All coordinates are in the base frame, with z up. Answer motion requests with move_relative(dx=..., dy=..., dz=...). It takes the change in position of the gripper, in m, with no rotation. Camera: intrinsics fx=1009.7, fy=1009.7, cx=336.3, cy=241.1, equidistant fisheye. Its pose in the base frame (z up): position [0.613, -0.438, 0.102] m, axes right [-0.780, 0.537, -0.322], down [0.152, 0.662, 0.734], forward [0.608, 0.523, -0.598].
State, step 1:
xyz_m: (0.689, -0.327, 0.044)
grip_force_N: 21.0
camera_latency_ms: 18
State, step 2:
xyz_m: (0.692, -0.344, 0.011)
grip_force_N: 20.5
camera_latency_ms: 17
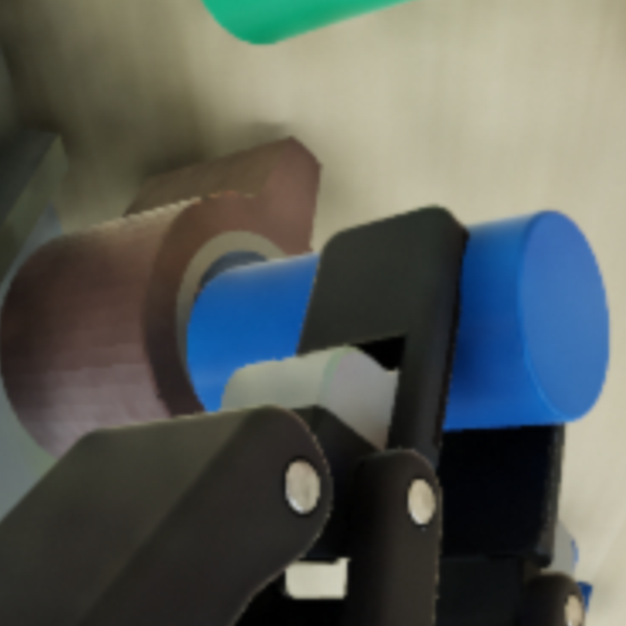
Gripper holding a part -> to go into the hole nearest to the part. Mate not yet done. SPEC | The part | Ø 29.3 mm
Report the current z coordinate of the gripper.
0.011
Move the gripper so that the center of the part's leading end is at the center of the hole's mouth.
move_relative(dx=0.013, dy=0.009, dz=-0.013)
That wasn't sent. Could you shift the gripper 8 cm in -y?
move_relative(dx=0.000, dy=-0.080, dz=0.000)
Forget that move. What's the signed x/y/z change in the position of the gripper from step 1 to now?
(0.003, -0.017, -0.033)
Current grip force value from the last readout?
20.5 N
